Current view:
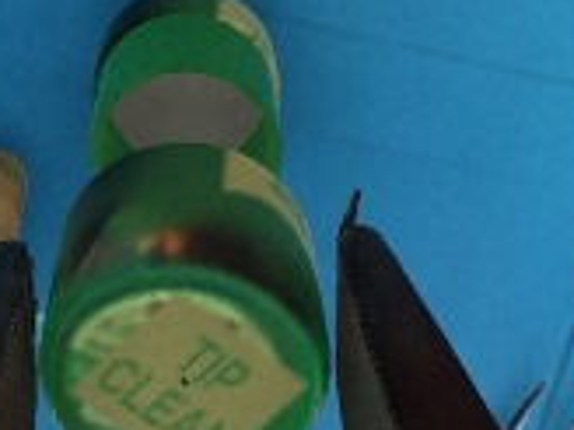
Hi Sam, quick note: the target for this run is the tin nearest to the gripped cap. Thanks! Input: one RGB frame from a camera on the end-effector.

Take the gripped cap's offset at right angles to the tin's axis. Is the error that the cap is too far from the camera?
Yes
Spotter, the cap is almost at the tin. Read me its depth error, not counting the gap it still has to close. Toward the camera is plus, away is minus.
-3.2 mm
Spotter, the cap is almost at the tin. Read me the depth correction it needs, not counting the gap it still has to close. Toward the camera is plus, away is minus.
+3.2 mm
